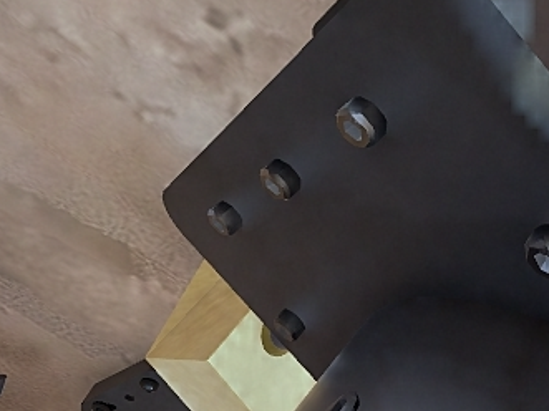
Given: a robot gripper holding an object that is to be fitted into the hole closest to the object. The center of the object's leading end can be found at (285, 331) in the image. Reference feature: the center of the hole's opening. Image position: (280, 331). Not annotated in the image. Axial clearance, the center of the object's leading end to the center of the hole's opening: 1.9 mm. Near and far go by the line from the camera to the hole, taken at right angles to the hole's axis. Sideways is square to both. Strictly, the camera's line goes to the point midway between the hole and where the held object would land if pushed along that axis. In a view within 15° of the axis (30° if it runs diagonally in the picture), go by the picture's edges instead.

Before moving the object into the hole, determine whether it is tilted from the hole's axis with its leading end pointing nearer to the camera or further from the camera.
further
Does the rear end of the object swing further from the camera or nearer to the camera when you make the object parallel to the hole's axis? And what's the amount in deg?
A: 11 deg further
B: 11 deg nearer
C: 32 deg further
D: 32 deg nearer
A
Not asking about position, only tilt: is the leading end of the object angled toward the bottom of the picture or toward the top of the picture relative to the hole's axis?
down
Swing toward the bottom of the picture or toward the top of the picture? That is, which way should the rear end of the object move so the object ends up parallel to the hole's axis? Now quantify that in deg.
12 deg down
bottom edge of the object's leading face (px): (284, 350)
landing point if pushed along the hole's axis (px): (281, 331)
